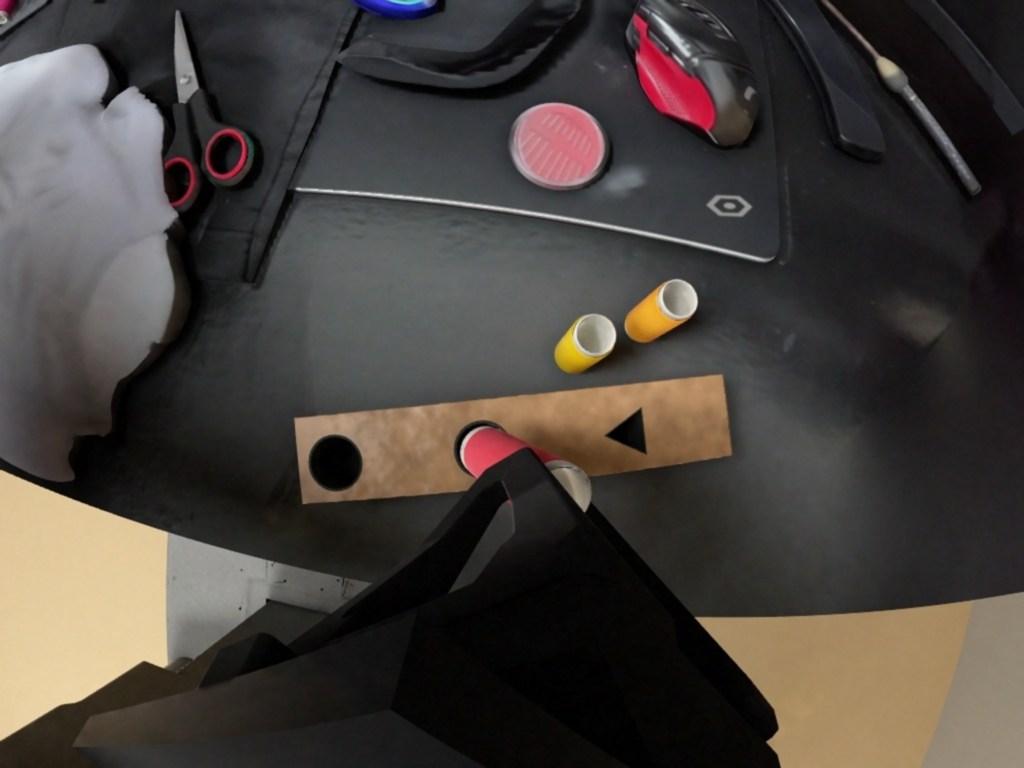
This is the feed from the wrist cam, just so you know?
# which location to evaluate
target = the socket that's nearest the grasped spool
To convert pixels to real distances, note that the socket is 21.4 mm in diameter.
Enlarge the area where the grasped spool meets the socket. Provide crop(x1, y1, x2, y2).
crop(430, 390, 540, 500)
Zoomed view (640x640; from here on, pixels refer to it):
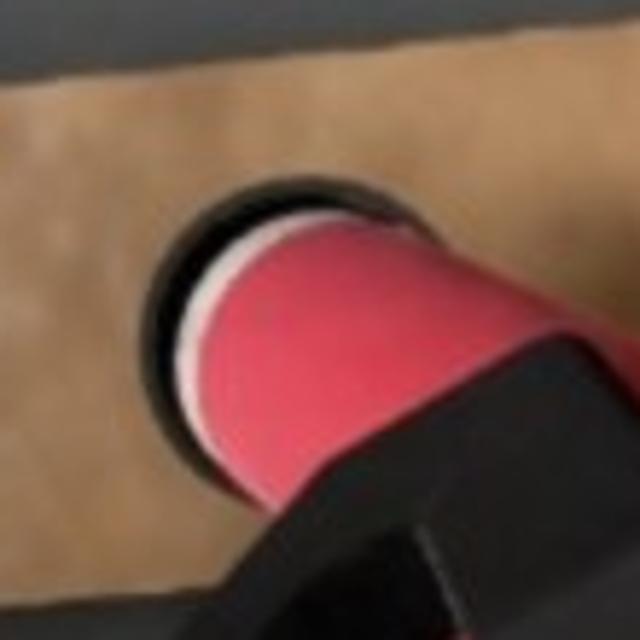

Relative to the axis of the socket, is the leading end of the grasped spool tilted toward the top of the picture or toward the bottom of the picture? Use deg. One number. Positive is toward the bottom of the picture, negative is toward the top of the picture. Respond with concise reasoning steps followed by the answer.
Leading end at [315, 353]
10 mm back along its center line: [373, 389]
If it were straight, that would be at [315, 358]
The difference has a component of 31.4 px toward the bottom of the picture
At about 18.25 px/mm, that's 31.4 / 18.25 = 1.7 mm
Its back end leans asin(1.7 / 10) = 10° that way, so its leading end points toward the top of the picture
So: -10

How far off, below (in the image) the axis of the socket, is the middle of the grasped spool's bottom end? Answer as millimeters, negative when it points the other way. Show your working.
Leading end at [315, 353], socket at [309, 346]
Gap along the axis ≈ 34.7 mm
Pushed straight in, it lands at [314, 339]
Its miss has a component of 6.9 px toward the top of the picture
Scale that way ≈ 14.43 px/mm
Offset = 6.9 / 14.43 = 0.5 mm
So: -0.5

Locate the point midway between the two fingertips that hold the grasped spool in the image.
[612, 538]

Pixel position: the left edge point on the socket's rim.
[153, 345]

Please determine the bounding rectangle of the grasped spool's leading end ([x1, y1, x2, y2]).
[174, 209, 451, 493]

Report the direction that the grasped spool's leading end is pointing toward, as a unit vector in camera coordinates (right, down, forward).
[-0.37, -0.08, 0.93]

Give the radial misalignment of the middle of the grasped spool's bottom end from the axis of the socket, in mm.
0.6 mm
